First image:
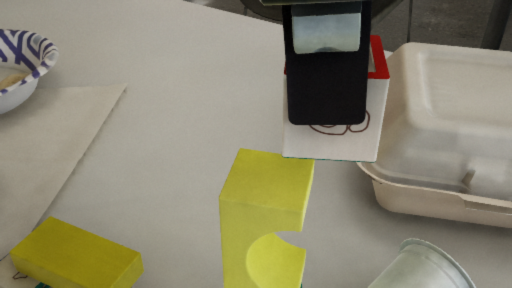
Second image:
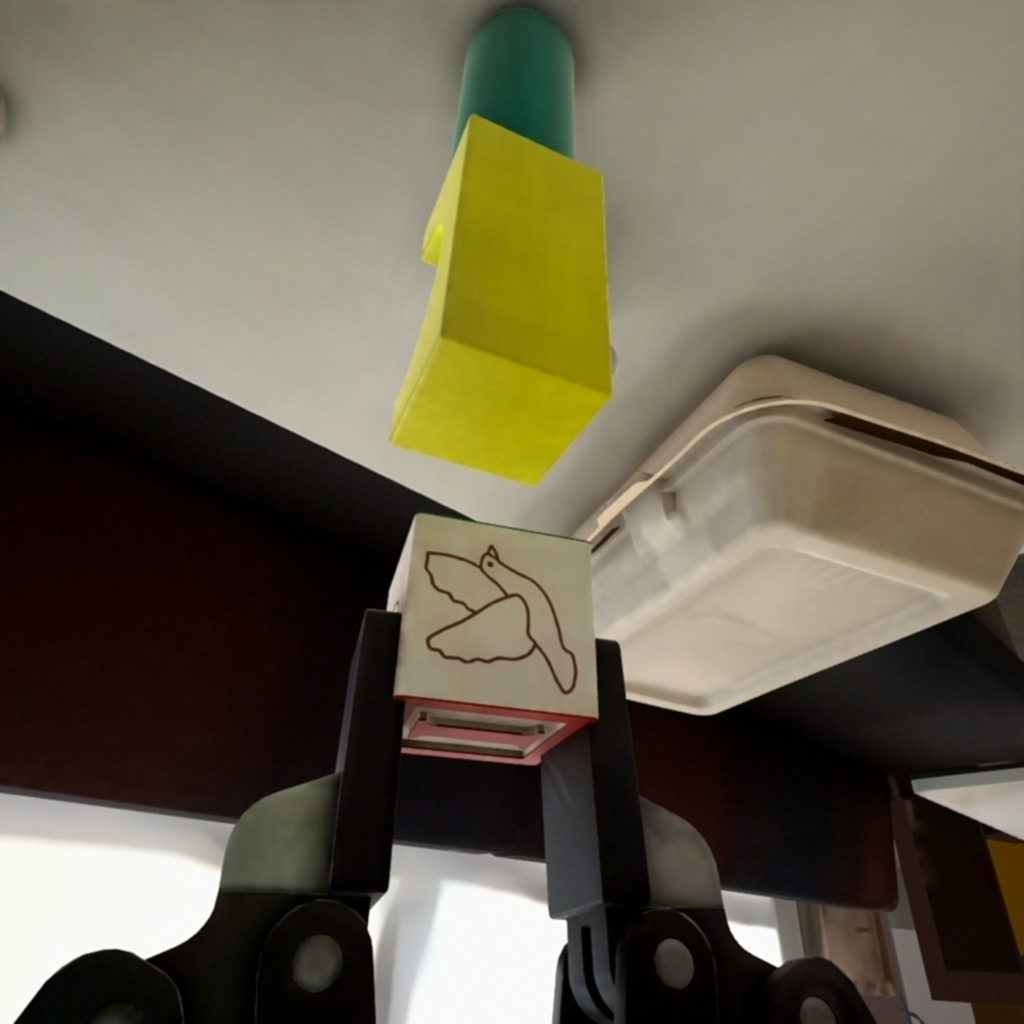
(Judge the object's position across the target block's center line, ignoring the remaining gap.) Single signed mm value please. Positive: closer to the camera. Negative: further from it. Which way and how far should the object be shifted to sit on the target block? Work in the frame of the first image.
4.4
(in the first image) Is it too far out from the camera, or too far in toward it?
Too far out from the camera, 4.4 mm.
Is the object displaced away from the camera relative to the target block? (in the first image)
Yes
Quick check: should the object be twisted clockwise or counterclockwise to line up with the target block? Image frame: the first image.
clockwise
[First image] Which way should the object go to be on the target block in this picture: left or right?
left
